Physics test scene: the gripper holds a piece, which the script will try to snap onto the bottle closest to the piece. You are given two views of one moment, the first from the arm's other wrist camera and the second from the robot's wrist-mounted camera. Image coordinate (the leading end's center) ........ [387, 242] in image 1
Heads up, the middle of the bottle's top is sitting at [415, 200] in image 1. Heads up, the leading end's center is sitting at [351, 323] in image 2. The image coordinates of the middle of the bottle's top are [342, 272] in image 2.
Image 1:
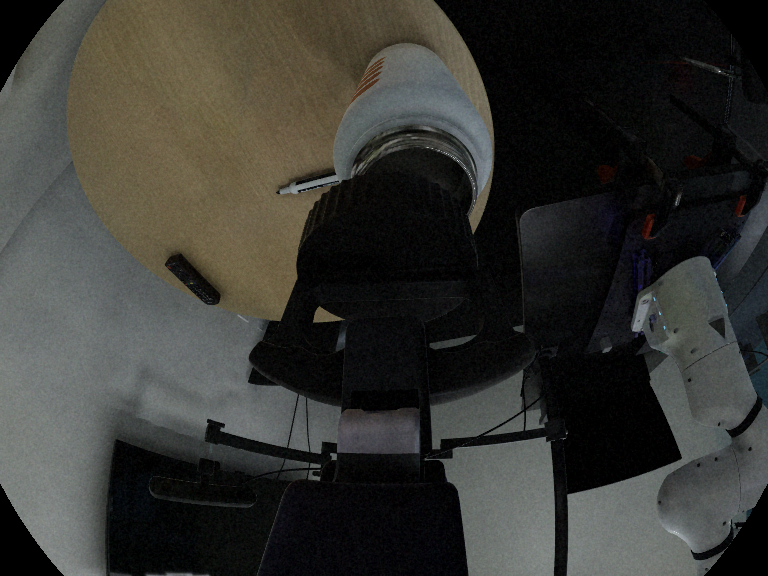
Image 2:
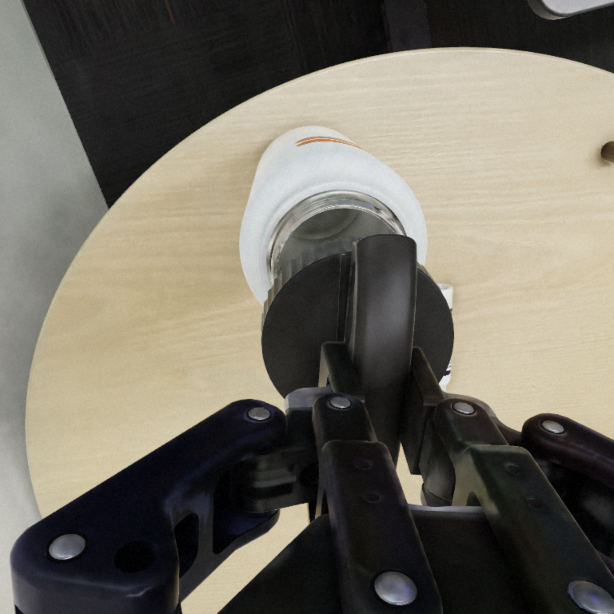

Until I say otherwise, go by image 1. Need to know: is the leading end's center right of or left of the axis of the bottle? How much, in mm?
left, 12.2 mm
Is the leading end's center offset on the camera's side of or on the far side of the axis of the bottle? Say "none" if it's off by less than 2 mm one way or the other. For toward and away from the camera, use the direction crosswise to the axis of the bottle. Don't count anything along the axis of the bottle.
far side
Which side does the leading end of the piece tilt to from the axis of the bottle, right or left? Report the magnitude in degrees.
left, 1°
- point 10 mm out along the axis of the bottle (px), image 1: [416, 213]
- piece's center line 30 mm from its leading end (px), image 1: [386, 303]
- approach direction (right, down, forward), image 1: [0.04, -0.81, 0.59]
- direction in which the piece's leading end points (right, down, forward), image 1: [0.02, -0.80, 0.60]
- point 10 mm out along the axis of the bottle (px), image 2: [344, 280]
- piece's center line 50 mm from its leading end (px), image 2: [370, 384]
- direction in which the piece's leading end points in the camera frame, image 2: [-0.04, -0.34, 0.94]
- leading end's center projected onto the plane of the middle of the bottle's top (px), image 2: [344, 300]
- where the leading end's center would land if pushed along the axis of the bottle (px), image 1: [389, 205]
